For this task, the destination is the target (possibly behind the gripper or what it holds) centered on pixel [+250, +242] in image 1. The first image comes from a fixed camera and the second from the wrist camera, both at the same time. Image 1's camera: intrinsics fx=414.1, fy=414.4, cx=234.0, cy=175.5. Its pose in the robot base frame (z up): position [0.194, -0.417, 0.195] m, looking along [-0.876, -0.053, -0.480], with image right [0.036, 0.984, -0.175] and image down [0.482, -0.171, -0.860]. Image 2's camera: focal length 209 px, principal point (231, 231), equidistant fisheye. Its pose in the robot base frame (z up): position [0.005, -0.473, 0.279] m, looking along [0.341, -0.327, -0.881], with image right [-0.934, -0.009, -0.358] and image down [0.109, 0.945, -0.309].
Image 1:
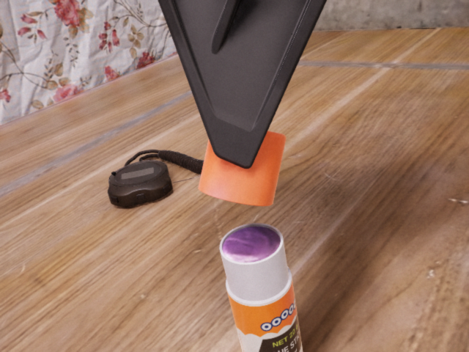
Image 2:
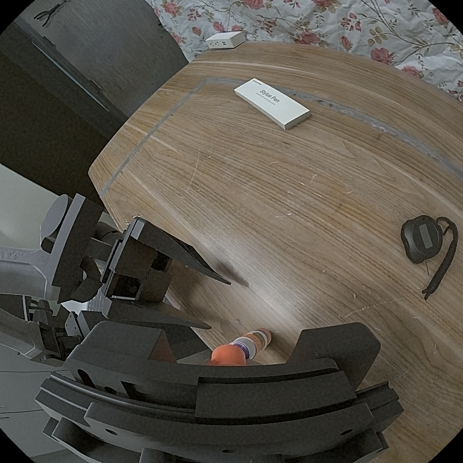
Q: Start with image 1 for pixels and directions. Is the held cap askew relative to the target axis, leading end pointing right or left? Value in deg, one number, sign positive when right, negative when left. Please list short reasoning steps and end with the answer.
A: Leading end at (235, 195)
10 mm back along its center line: (241, 168)
If it were straight, that would be at (230, 171)
The difference has a component of 11.2 px right
At about 2.87 px/mm, that's 11.2 / 2.87 = 3.9 mm
Its tail end leans asin(3.9 / 10) = 23° that way, so its leading end points left
Answer: -23

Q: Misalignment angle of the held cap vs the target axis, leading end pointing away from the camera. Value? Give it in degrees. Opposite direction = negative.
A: -21
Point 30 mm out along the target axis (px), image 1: (237, 173)
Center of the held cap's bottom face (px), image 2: (228, 357)
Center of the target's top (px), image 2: (237, 354)
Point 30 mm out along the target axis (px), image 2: (224, 362)
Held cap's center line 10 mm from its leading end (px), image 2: (228, 364)
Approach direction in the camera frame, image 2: [0.36, 0.31, 0.88]
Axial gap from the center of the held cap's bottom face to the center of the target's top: 21.5 mm
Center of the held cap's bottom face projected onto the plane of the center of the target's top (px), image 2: (237, 351)
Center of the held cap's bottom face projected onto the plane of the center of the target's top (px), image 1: (245, 242)
